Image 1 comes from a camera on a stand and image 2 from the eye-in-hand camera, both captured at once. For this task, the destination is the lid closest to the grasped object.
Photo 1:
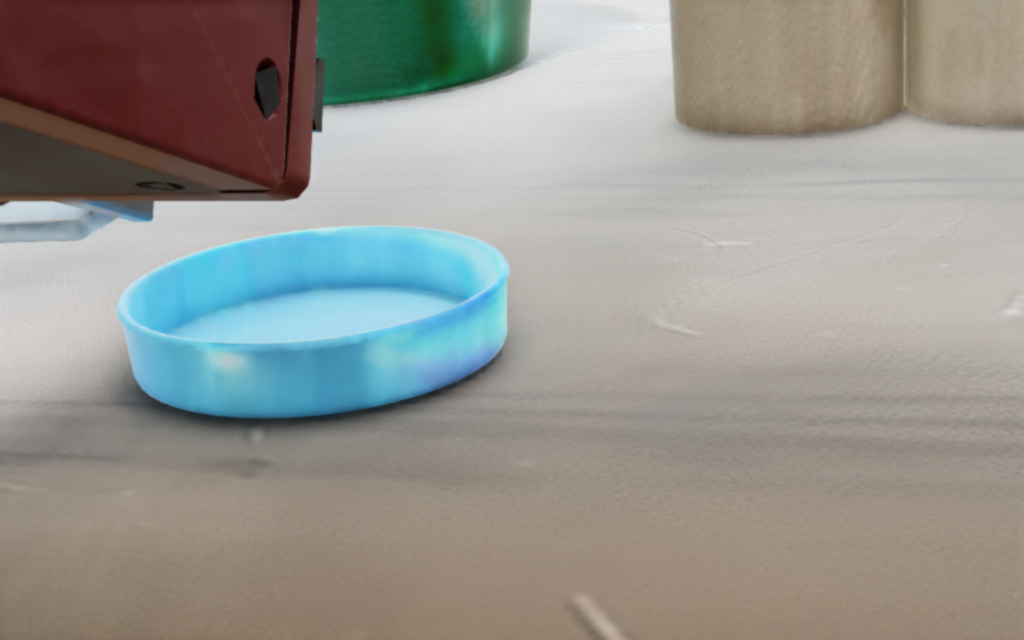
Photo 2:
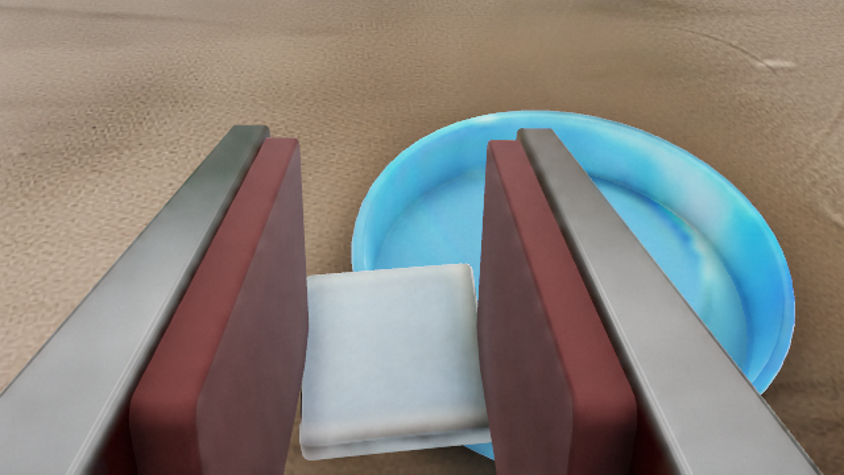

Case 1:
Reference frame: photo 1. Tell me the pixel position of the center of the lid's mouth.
(314, 278)

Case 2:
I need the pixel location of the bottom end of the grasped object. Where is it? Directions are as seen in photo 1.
(55, 223)

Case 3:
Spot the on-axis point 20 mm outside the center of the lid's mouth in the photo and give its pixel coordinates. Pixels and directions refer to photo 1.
(300, 165)

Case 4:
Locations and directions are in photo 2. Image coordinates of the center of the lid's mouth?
(569, 246)

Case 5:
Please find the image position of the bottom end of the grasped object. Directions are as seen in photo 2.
(394, 361)

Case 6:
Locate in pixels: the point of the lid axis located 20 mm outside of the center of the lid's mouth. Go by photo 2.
(594, 150)

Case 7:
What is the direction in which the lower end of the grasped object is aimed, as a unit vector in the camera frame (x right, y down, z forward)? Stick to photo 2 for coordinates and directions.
[-0.02, 0.67, 0.74]

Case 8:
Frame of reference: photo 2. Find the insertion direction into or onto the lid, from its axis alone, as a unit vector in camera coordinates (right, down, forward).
[-0.03, 0.67, 0.75]

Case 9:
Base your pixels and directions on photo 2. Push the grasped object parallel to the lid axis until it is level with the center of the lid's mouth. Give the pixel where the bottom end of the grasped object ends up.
(394, 444)

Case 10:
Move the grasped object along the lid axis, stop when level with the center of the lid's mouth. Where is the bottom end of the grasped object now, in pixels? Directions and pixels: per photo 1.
(76, 340)

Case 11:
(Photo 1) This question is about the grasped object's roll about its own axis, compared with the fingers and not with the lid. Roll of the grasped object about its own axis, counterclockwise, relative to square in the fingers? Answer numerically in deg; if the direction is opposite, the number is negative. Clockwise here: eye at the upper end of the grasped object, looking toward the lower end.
+4

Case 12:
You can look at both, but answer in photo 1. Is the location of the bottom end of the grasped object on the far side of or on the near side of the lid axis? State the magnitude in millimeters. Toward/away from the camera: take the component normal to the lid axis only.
16.2 mm to the near side

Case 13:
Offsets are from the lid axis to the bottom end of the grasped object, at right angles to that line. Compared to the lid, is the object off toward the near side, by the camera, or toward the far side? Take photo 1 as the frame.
Toward the near side, 16.2 mm.

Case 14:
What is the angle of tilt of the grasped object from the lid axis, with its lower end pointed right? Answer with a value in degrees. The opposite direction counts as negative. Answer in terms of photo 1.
0

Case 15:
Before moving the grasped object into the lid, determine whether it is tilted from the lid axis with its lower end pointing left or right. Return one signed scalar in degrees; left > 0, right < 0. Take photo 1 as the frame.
0

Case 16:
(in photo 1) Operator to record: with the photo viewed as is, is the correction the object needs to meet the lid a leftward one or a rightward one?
Rightward

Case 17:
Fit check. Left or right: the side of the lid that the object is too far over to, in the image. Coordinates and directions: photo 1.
Left

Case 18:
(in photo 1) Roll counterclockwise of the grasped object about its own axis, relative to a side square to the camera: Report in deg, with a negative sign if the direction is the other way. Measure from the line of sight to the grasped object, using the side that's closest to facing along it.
-30
